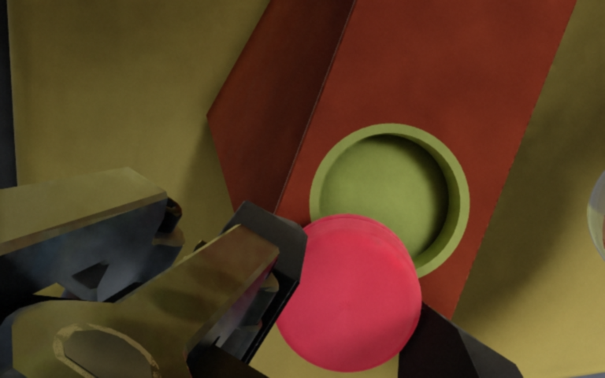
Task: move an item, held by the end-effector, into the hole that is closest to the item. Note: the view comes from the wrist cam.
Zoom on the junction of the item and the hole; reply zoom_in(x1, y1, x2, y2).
zoom_in(150, 8, 520, 378)
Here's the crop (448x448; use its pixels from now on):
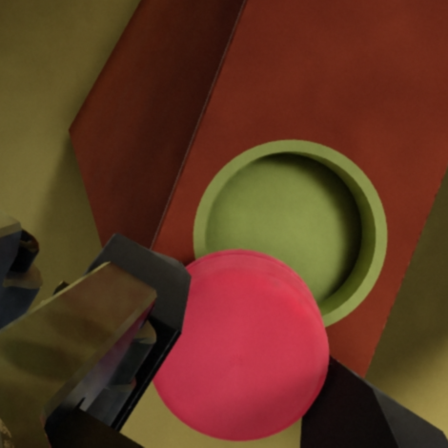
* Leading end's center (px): (237, 327)
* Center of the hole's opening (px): (290, 237)
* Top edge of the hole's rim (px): (291, 151)
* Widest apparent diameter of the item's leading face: 163 px
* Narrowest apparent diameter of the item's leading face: 154 px
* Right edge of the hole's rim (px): (375, 237)
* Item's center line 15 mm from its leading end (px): (237, 355)
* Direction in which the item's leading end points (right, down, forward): [0.07, -0.18, 0.98]
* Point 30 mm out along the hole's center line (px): (321, 252)
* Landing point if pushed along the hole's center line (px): (233, 320)
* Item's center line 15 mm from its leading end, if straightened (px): (246, 344)
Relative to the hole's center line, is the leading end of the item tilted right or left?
Right
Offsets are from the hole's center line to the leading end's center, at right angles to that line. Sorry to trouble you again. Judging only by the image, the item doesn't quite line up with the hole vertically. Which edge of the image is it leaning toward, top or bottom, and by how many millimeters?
Bottom, 17.0 mm
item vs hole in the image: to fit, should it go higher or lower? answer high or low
high
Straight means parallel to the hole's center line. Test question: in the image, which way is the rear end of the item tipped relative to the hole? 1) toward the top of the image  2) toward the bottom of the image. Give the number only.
2
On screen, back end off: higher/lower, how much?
Lower, 7°
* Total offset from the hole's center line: 2.06 cm
